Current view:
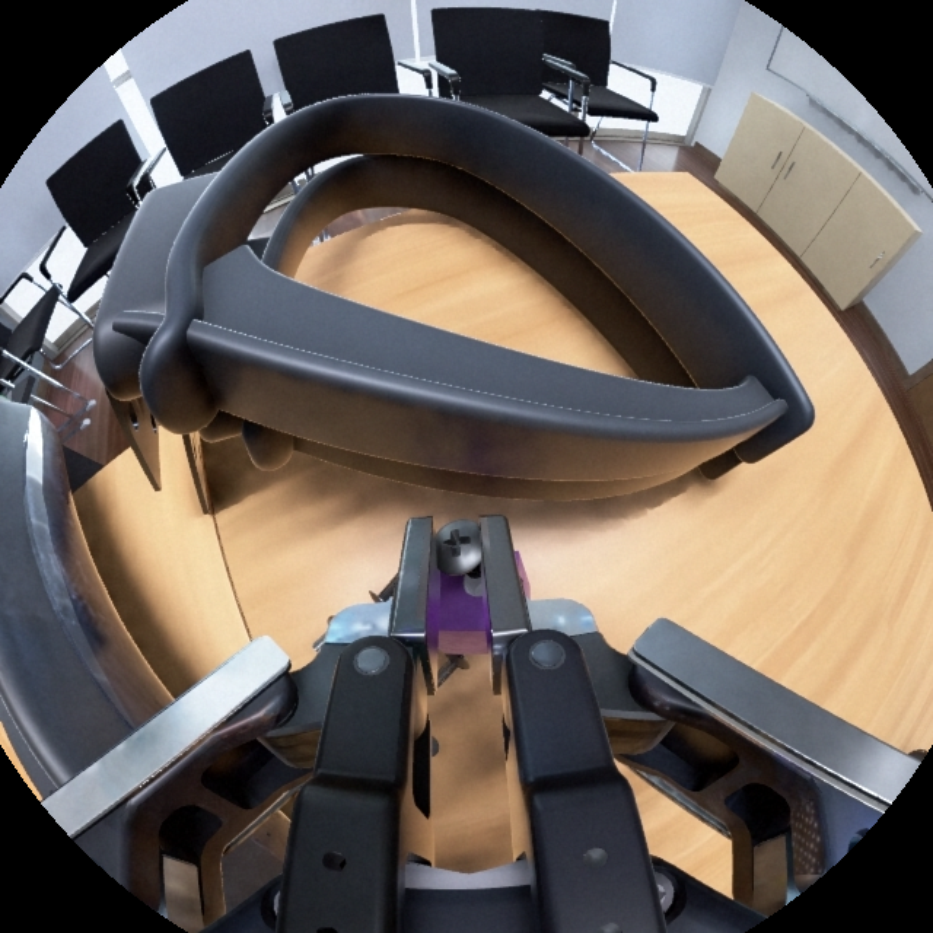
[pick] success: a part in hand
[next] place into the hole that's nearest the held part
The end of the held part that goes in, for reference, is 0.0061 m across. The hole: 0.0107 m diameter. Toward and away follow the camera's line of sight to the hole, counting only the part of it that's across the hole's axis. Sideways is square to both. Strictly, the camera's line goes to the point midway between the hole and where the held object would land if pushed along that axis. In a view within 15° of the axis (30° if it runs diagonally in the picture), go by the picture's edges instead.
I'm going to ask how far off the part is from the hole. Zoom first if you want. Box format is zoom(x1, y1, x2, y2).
zoom(420, 510, 590, 680)
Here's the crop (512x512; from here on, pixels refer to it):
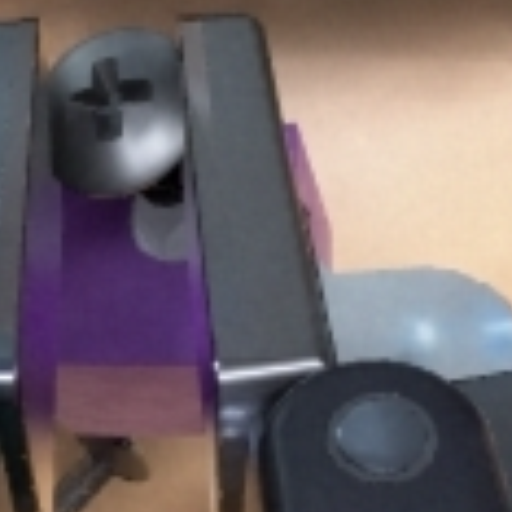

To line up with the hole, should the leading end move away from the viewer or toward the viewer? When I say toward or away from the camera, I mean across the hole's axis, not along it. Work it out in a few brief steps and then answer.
Leading end at [173, 180], hole at [181, 213]
Gap along the axis ≈ 18.0 mm
Pushed straight in, it lands at [216, 259]
Its miss has a component of 57.0 px toward the viewer
Scale that way ≈ 8.03 px/mm
Offset = 57.0 / 8.03 = 7.1 mm
Answer: away

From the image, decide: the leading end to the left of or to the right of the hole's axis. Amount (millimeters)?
0.9 mm right

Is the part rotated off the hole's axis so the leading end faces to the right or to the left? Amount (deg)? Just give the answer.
5° right

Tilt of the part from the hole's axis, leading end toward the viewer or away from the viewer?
away

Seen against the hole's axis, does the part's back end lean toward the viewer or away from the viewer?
toward

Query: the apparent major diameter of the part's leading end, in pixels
66

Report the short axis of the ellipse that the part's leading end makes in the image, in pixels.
58

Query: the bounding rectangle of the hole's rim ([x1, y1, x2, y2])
[133, 170, 229, 257]

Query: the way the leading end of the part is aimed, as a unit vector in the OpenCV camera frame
[0.31, 0.58, 0.75]

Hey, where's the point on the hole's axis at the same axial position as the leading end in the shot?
[135, 130]

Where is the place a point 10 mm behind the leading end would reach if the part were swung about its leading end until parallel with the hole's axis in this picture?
[143, 126]

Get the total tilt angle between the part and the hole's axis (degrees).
7
